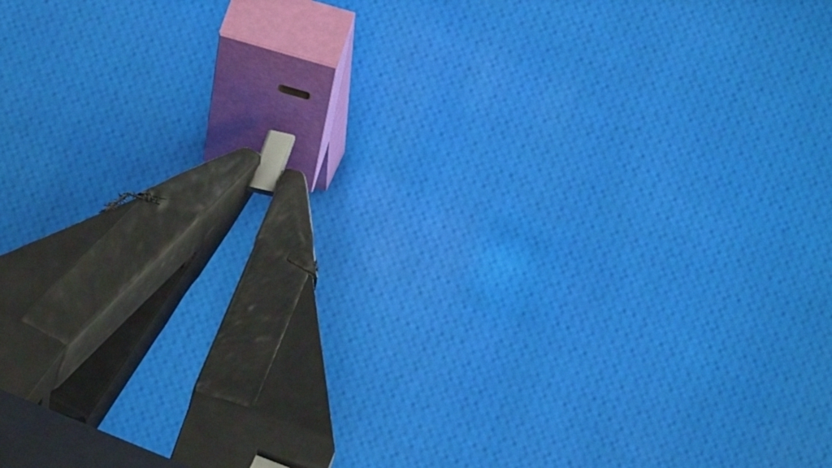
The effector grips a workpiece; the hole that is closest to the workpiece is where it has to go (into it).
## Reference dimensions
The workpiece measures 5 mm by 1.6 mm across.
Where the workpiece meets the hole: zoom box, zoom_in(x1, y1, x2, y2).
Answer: zoom_in(210, 50, 390, 230)
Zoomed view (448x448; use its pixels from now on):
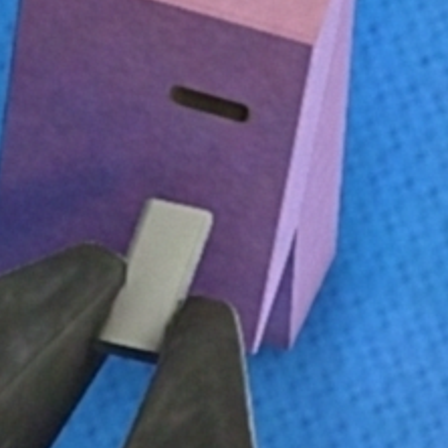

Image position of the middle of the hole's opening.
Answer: [210, 104]

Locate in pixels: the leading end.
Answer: [179, 211]

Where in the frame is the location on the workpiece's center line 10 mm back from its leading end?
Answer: [139, 318]

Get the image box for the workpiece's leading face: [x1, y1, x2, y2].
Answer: [145, 199, 212, 224]

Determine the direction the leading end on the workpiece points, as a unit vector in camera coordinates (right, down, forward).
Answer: [0.25, -0.79, 0.56]

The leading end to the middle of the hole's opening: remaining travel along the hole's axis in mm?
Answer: 8 mm

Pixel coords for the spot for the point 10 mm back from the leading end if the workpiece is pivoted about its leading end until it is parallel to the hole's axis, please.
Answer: [141, 320]

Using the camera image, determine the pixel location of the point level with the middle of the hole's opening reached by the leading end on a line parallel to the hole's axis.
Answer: [207, 128]

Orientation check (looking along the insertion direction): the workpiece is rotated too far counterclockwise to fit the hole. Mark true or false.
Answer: True

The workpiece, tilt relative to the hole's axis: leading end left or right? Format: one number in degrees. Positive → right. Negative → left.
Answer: 1.1

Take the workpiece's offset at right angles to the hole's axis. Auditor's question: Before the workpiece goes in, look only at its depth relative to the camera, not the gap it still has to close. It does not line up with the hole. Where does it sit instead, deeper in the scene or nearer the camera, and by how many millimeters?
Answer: Deeper in the scene, 3 mm

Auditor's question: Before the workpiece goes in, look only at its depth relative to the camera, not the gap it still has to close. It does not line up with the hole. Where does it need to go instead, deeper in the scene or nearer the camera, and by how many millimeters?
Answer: Nearer the camera, 3 mm

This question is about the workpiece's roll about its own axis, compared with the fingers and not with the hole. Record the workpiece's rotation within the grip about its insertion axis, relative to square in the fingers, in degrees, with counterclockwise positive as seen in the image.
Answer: +7.4°

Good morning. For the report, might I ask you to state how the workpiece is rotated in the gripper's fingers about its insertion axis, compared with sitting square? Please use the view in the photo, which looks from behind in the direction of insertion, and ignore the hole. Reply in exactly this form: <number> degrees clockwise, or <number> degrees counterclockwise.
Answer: 7.4 degrees counterclockwise

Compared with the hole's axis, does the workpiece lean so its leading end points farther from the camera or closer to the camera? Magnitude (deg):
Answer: Farther, 0.9 degrees
